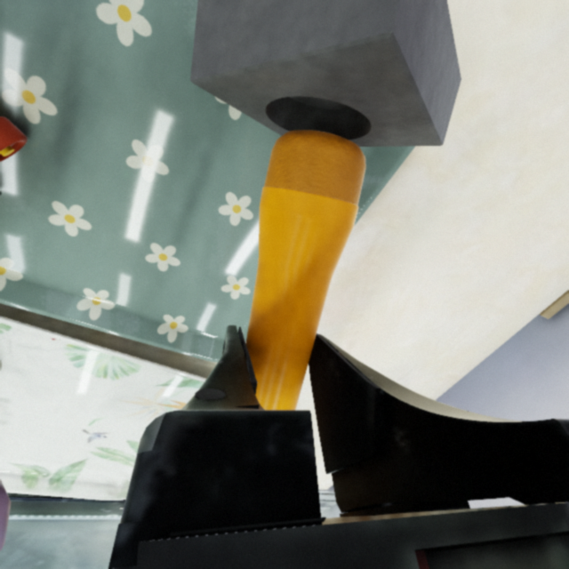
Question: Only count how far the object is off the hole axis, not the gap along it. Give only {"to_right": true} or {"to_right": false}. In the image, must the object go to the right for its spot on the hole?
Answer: {"to_right": false}
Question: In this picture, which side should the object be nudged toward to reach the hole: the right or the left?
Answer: It should be nudged toward the left.
